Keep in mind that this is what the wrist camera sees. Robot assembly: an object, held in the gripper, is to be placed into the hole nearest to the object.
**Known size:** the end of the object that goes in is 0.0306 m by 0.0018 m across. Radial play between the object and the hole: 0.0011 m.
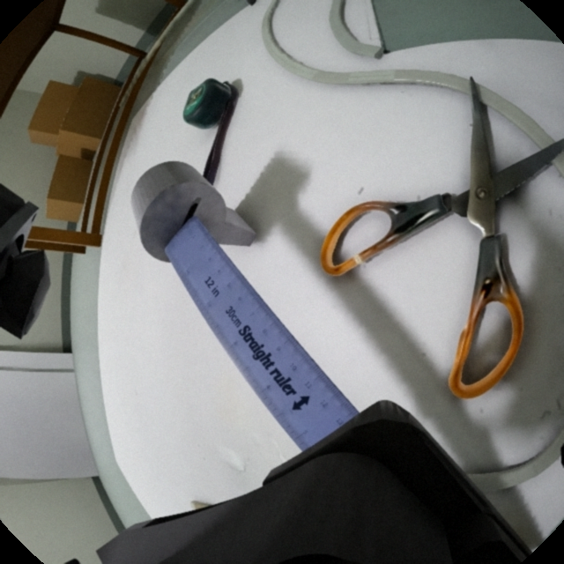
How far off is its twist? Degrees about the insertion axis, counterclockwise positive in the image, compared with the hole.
-19
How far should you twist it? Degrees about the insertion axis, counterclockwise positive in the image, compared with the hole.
+19
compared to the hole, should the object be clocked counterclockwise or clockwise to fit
counterclockwise
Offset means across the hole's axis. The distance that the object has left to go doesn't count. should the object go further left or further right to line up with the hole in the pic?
further right
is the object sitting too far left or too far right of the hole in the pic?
too far left
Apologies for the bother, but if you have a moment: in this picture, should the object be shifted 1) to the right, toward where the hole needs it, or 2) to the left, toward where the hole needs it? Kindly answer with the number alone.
1
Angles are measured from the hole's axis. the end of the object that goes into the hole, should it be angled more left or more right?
right
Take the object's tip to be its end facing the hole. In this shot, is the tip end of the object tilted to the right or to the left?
It's tilted to the left.
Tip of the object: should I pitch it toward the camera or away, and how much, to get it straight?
Away, 6°
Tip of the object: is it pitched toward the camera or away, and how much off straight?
Toward, 6°
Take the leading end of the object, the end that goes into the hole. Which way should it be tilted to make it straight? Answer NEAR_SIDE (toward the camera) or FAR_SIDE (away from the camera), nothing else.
FAR_SIDE
